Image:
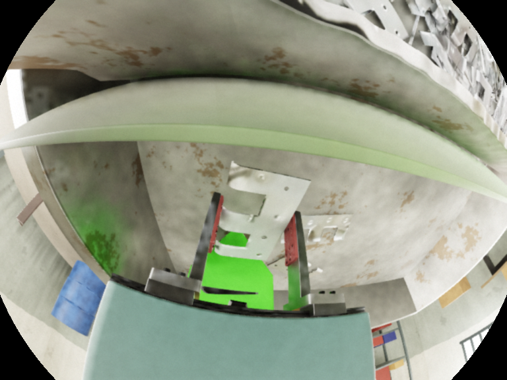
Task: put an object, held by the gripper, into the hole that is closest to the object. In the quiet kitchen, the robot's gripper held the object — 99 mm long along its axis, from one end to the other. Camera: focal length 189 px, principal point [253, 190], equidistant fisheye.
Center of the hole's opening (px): [228, 293]
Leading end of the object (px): [240, 257]
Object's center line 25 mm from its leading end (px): [246, 242]
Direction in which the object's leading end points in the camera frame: [-0.25, 0.76, 0.60]
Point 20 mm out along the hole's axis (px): [229, 285]

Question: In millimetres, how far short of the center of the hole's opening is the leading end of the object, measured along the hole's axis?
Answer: Hard to tell from this far: about 19 to 41 mm. A closer look would settle it.
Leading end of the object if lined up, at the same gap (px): [229, 279]
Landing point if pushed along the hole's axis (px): [238, 272]
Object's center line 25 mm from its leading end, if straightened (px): [242, 241]

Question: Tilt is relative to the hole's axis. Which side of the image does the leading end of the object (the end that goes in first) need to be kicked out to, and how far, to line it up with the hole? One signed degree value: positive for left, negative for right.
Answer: -8°

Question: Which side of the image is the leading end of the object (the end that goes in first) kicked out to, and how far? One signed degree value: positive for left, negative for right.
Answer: 8°

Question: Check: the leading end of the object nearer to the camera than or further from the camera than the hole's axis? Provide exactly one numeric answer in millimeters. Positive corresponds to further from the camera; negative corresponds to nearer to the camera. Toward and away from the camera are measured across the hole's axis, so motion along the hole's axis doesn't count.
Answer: 25.7

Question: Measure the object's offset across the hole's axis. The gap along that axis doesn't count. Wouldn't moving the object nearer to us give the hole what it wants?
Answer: Yes

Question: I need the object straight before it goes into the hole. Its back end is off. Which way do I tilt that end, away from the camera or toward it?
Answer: Away from the camera.
